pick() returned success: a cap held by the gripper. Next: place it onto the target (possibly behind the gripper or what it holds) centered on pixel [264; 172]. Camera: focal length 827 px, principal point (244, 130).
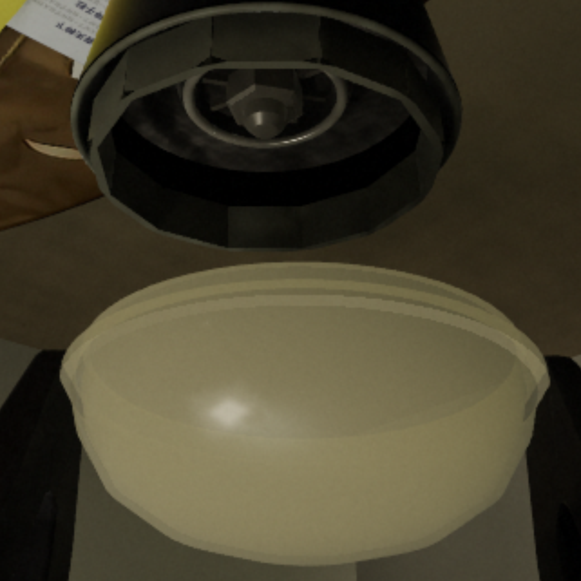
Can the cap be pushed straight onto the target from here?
No. Tilt the cap's tail end 3° away from the viewer, pivoting on its leading end. Shift the cap 4.3 mm to the left. Then slide it straight on.

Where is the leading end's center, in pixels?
(299, 369)

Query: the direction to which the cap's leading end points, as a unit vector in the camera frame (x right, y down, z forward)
[0.03, -0.78, 0.62]

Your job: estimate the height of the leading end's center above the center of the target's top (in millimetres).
29.6

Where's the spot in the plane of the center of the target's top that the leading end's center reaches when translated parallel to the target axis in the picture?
(294, 170)

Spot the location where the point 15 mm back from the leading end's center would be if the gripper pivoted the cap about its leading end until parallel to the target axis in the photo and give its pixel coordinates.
(303, 498)
